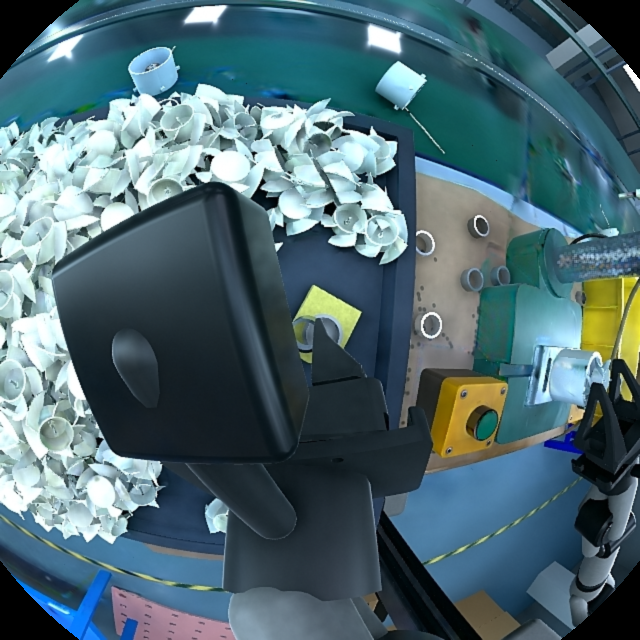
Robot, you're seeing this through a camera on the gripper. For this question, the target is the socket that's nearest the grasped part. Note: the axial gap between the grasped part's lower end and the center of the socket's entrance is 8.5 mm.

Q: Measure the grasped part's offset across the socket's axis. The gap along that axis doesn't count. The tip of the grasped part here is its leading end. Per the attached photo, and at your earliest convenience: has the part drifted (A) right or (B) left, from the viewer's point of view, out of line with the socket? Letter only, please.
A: B
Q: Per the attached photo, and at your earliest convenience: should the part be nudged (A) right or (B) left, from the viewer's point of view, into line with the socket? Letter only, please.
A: A
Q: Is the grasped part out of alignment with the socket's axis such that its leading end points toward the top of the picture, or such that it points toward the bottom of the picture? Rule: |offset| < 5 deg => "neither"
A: Up
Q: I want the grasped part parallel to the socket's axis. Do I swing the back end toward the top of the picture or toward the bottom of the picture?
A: Up
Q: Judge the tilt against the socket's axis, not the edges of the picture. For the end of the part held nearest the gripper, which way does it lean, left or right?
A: left
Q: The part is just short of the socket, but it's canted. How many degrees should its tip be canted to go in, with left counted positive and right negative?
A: +17°
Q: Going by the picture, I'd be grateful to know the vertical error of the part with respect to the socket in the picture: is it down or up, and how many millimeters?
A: Up, 2.6 mm
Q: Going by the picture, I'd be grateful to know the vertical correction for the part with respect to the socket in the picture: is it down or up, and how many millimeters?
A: Down, 2.6 mm
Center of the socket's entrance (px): (322, 334)
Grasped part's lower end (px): (307, 331)
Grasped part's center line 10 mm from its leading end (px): (305, 335)
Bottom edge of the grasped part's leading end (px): (308, 348)
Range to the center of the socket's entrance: 20.2 cm
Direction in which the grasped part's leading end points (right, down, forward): [0.11, -0.20, 0.97]
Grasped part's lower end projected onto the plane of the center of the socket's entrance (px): (305, 331)
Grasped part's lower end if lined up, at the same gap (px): (325, 335)
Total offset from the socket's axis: 13.0 mm
